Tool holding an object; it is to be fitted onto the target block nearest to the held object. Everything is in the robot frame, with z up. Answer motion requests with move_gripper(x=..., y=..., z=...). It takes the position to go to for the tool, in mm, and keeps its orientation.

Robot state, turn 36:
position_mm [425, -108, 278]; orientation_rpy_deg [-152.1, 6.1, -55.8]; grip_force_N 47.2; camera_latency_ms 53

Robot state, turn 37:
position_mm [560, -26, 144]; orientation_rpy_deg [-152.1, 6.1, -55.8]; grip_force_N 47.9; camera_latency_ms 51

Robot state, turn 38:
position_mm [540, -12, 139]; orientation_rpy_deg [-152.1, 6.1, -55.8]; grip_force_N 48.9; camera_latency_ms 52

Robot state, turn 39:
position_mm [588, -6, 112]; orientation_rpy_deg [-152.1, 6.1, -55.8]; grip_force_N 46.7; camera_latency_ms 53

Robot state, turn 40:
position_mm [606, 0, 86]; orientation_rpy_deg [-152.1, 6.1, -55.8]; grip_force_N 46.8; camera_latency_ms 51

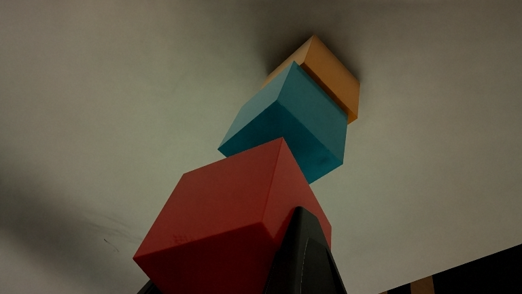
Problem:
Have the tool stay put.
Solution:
move_gripper(x=606, y=0, z=86)

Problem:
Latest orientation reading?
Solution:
[-152.1, 6.1, -55.8]

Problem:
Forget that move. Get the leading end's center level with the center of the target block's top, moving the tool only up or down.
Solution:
move_gripper(x=606, y=0, z=52)
